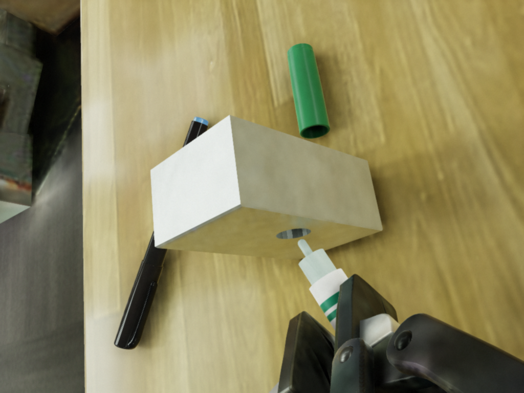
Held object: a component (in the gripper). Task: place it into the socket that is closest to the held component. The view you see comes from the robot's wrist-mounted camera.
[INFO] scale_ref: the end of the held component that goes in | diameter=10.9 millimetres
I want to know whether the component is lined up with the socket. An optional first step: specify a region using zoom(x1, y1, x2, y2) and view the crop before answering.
zoom(250, 210, 360, 320)
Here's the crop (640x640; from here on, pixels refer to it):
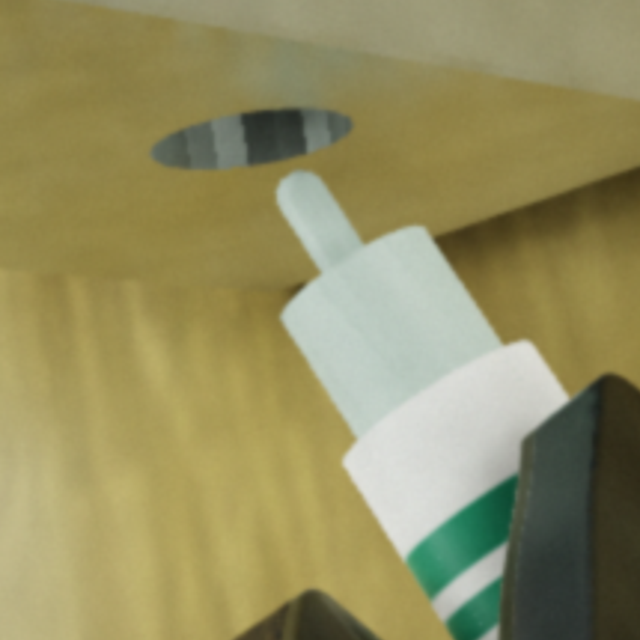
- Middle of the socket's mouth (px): (251, 139)
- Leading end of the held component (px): (288, 174)
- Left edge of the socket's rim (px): (149, 155)
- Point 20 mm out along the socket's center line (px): (299, 441)
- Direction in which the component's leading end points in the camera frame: [-0.50, -0.78, 0.36]
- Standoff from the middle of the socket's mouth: 2.8 mm
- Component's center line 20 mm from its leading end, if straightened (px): (337, 479)

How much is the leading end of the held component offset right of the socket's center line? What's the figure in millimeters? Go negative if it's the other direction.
2.0

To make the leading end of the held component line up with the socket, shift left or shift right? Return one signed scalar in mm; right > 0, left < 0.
-2.0

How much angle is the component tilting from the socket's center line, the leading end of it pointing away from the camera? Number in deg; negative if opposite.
2

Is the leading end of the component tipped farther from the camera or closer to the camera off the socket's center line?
Farther
